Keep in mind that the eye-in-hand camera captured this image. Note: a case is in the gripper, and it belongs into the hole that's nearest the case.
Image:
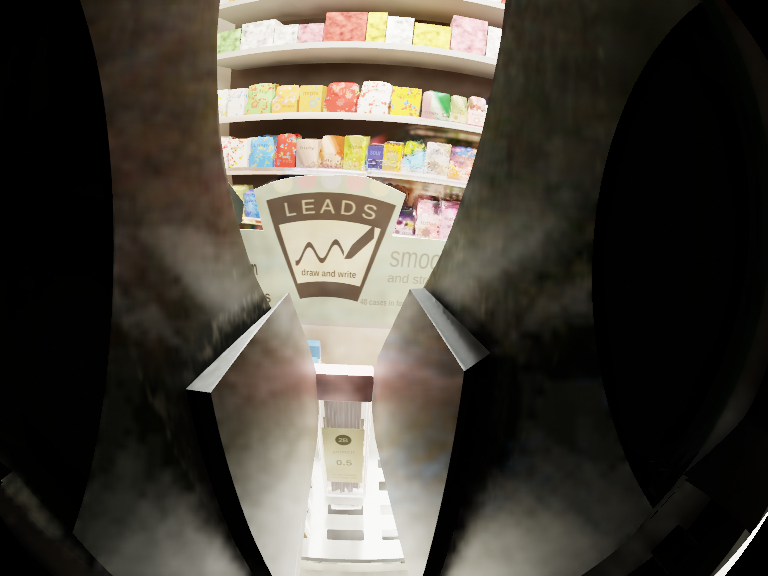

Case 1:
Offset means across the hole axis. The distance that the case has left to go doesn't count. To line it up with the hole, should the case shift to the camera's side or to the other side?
the camera's side
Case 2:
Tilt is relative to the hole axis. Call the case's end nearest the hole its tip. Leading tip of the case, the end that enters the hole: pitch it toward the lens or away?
Away
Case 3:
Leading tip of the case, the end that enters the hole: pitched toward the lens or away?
Toward the lens
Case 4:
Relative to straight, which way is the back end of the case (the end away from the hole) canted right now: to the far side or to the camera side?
Far side
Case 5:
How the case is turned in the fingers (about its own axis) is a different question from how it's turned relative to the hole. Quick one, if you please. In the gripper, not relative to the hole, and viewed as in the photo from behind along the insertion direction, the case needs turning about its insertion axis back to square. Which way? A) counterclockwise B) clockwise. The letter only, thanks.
A
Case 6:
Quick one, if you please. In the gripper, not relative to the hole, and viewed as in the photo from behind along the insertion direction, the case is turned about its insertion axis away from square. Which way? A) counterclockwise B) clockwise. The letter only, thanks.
B
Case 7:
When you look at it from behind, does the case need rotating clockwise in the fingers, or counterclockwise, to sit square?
counterclockwise
